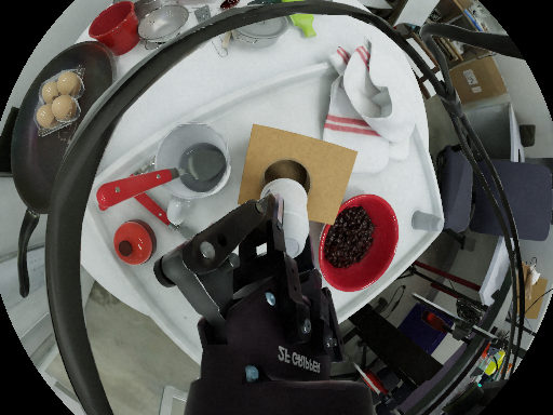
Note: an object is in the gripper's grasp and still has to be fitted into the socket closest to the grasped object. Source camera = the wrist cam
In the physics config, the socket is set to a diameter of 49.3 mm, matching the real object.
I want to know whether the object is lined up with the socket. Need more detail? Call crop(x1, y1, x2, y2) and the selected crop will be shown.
crop(190, 90, 350, 250)
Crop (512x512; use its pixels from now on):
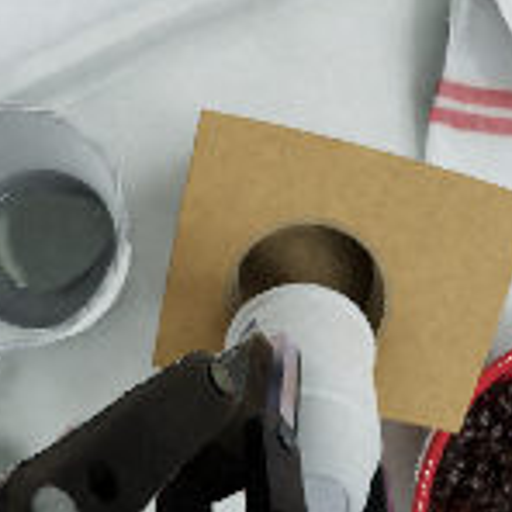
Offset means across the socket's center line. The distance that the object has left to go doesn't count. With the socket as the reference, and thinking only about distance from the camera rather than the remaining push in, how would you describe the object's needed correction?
Closer to the camera
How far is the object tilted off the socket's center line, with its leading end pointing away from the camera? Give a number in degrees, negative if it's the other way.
-8.5
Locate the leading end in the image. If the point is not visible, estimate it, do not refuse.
(300, 351)
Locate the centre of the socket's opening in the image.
(308, 300)
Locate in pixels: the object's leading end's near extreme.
(295, 282)
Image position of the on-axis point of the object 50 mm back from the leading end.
(304, 448)
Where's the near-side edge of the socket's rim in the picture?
(303, 223)
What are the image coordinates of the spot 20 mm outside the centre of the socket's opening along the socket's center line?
(310, 318)
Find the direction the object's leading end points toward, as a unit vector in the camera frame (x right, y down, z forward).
[0.01, -0.51, 0.86]
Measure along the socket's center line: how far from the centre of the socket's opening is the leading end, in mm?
Hard to tell at this size: roughly 0 to 17 mm. A closer look would settle it.
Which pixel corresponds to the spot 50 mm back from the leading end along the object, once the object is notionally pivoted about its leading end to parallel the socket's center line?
(302, 422)
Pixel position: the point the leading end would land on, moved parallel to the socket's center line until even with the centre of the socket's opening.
(299, 343)
